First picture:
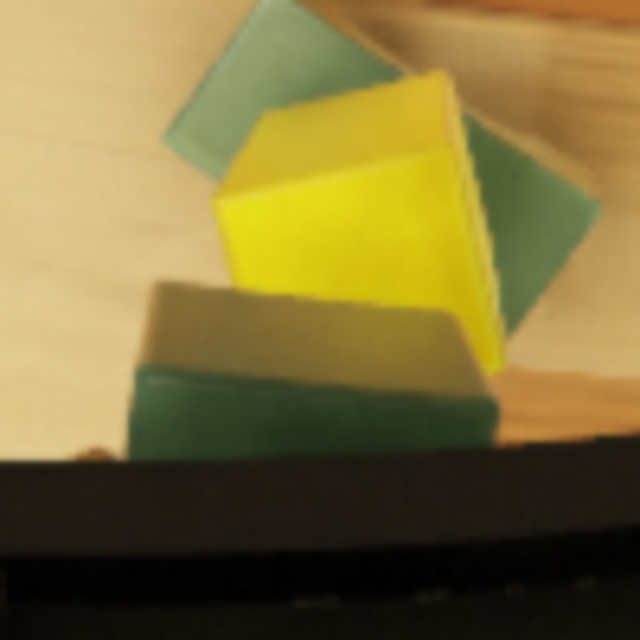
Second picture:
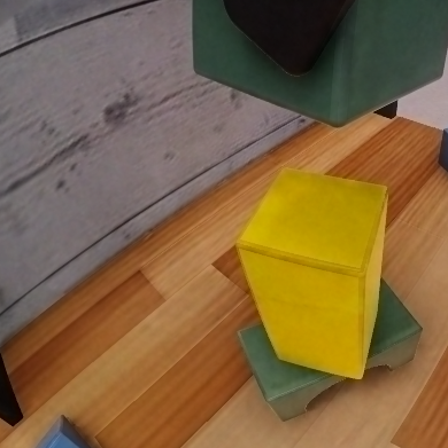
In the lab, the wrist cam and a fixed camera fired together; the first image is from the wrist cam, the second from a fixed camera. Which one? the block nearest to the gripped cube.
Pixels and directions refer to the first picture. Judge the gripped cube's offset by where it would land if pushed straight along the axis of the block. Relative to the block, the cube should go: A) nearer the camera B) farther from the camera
A
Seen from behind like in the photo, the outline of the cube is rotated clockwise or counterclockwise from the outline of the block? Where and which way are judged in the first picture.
clockwise
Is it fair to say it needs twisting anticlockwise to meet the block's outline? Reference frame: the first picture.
Yes
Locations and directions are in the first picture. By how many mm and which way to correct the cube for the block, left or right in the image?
3.9 mm right
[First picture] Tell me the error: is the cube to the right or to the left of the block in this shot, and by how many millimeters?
To the left, 3.9 millimeters
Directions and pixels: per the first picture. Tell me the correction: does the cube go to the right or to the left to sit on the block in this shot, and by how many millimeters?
To the right, 3.9 millimeters
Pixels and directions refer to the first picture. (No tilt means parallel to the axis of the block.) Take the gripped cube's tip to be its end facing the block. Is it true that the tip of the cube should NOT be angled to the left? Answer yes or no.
yes
